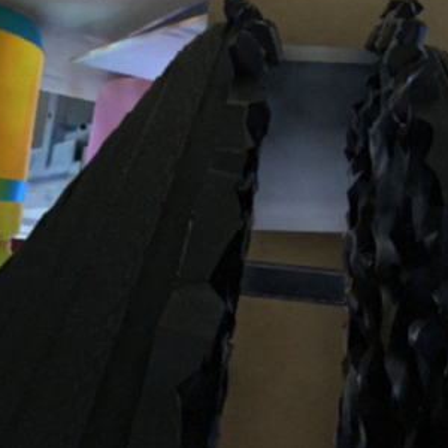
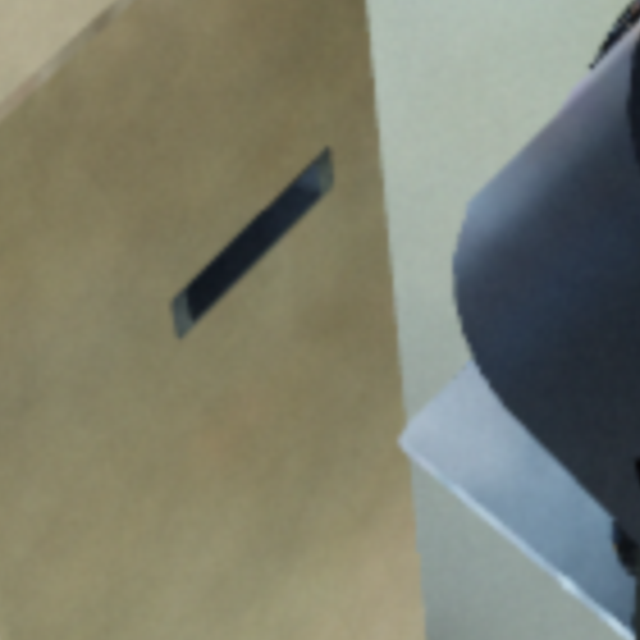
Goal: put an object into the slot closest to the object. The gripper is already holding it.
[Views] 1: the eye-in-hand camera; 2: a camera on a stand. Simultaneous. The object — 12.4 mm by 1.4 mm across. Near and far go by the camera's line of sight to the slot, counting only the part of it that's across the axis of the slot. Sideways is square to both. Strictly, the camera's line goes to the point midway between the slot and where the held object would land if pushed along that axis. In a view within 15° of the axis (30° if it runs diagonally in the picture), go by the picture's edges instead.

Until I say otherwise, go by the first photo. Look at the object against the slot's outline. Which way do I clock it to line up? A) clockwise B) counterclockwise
A
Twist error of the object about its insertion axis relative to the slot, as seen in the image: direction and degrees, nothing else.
counterclockwise 5°
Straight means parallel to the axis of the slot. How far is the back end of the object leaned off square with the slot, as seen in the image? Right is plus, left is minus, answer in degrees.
4°
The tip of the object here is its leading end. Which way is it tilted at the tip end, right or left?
left
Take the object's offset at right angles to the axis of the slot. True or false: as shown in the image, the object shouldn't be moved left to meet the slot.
True
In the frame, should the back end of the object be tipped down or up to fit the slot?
down
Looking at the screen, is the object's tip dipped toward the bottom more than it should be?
Yes
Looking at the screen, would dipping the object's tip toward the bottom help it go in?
No
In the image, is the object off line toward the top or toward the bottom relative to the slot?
Toward the top
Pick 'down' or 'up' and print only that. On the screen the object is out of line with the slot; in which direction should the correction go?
down
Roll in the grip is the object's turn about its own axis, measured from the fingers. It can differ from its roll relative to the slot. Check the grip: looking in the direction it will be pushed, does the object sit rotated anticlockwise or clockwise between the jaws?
It sits rotated anticlockwise between the jaws.
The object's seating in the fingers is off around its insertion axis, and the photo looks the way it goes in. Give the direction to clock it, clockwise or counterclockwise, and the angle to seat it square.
clockwise, 6°
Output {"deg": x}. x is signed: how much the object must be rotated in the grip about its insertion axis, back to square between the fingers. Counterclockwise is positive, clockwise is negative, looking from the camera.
{"deg": -6}
